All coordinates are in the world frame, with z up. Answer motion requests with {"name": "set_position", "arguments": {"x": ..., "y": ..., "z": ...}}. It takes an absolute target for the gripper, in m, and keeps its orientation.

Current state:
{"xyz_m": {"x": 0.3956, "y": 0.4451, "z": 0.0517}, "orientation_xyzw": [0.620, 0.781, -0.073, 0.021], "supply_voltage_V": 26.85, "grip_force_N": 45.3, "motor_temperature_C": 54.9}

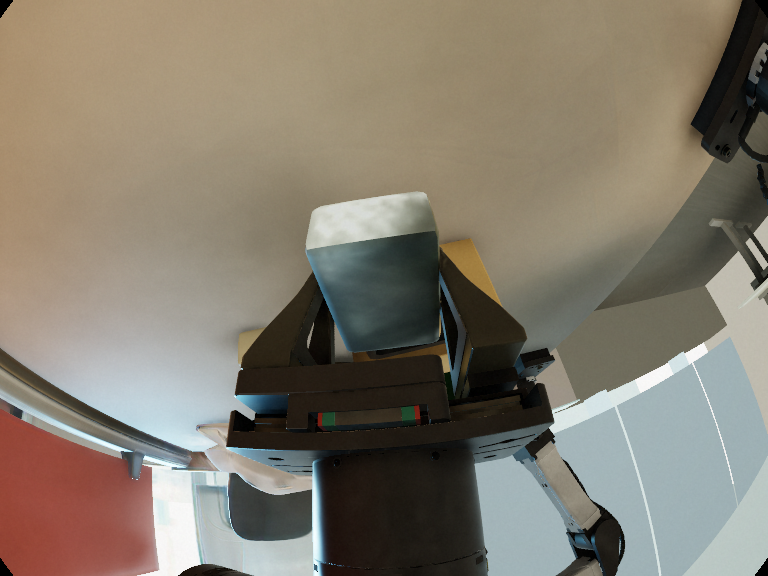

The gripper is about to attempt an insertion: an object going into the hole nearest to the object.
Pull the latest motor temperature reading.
54.9 C
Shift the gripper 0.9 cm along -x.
{"name": "set_position", "arguments": {"x": 0.3866, "y": 0.4451, "z": 0.0517}}
